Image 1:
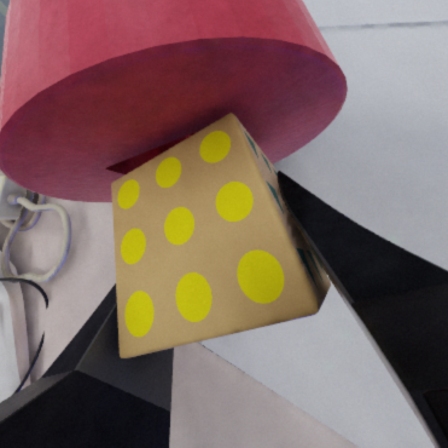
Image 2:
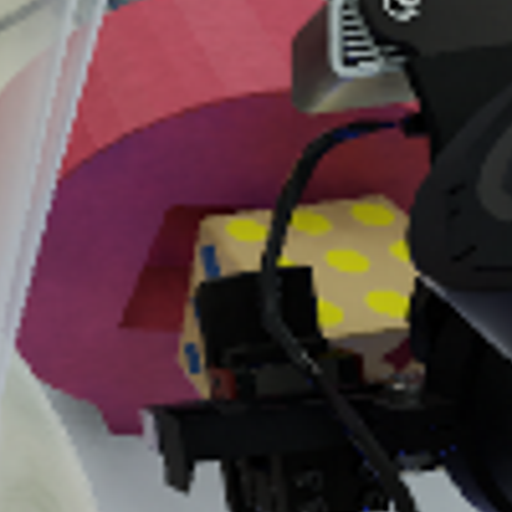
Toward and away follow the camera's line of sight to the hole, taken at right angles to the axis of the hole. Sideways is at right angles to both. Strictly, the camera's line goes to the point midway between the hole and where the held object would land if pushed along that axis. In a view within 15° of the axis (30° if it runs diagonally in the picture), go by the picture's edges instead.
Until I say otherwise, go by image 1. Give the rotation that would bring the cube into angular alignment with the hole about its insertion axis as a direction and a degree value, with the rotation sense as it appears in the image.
clockwise 7 deg
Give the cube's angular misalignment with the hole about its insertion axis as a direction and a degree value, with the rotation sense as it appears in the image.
anticlockwise 7 deg
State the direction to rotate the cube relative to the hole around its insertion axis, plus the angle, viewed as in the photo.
clockwise, 7°
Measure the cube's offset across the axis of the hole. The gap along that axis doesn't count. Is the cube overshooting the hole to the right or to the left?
right
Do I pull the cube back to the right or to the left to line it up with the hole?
left
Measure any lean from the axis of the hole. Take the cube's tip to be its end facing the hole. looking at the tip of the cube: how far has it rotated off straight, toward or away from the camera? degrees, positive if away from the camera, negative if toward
+11°
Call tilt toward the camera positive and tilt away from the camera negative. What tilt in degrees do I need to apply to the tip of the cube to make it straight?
+11°
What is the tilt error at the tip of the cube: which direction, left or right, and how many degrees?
Left, 2°
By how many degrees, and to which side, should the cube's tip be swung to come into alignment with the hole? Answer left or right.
2 degrees, right
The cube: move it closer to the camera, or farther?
Farther
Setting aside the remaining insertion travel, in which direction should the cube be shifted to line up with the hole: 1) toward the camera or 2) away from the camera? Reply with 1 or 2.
2
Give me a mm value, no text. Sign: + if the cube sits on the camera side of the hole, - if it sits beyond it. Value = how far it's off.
9.9
